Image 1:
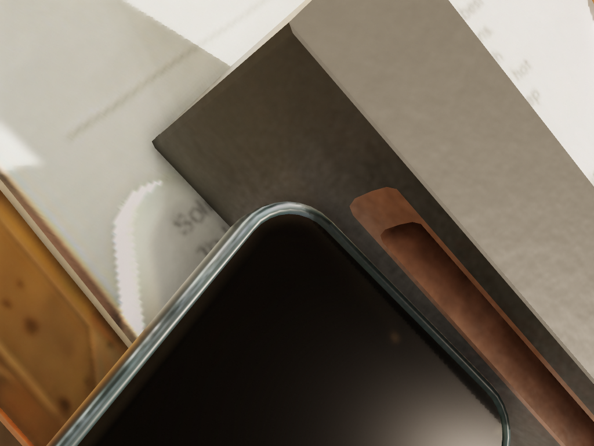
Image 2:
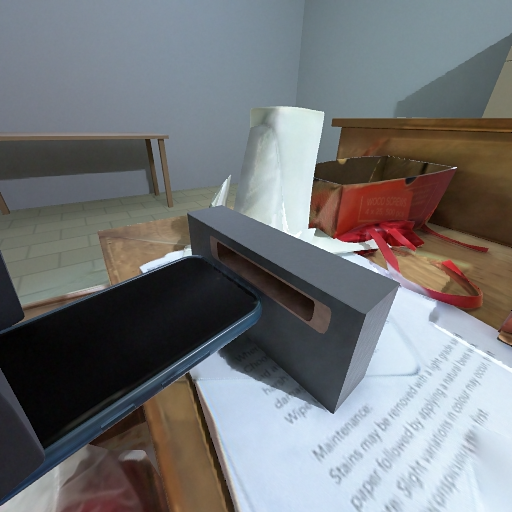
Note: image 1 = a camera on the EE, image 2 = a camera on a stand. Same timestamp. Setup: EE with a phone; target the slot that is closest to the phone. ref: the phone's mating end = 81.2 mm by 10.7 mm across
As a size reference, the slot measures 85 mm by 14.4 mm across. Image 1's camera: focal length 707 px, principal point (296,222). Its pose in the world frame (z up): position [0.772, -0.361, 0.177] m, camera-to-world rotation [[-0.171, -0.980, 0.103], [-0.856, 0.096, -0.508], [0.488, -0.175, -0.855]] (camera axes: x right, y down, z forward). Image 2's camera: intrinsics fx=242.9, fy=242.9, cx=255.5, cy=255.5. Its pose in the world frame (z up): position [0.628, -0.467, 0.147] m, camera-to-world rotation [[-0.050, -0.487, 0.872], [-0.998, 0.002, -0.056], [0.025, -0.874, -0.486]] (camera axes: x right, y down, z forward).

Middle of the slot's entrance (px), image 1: (519,367)
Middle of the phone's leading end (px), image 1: (404,304)
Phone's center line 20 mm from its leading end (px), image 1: (355,378)
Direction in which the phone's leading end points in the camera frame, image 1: [0.57, -0.72, 0.41]
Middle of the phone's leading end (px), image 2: (229,277)
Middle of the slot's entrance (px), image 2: (256,275)
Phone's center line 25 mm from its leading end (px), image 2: (197,294)
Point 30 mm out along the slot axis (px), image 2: (213,295)
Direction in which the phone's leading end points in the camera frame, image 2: [0.73, -0.36, 0.58]
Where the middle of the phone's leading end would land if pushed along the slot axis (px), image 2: (232,276)
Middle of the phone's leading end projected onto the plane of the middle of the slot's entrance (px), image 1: (410,294)
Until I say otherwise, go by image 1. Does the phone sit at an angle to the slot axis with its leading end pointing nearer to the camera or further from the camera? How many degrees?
4° nearer
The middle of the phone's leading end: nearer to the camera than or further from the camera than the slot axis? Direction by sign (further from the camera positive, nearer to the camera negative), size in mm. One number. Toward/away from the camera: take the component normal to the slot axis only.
-2.3
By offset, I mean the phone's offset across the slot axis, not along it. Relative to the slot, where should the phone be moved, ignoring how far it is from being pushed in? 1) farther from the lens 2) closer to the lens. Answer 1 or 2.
1
